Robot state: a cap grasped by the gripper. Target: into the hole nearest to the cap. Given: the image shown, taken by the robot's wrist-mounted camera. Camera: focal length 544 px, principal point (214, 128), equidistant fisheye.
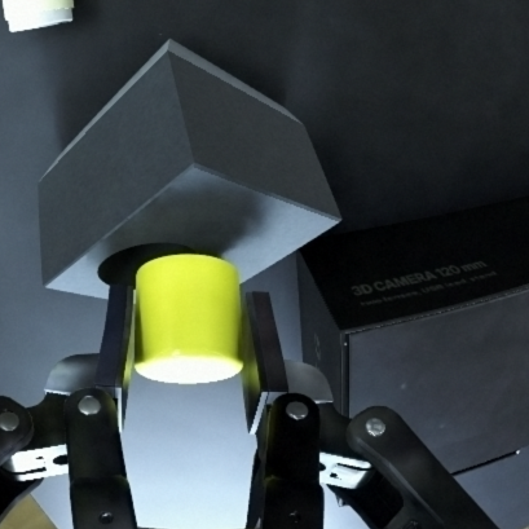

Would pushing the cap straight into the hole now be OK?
Not yet. Swing the cap's back end 10 degrees right, pivoting on its leading end. Shift the cap 11 mm left and 3 mm farther from the camera. Then guide it straight in.
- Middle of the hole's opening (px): (148, 267)
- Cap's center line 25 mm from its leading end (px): (188, 356)
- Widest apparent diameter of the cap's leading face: 102 px
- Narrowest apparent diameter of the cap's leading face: 43 px
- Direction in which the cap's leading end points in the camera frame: [-0.03, -0.76, 0.65]
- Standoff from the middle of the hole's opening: 7 mm
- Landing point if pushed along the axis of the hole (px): (183, 256)
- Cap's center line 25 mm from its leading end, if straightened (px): (204, 355)
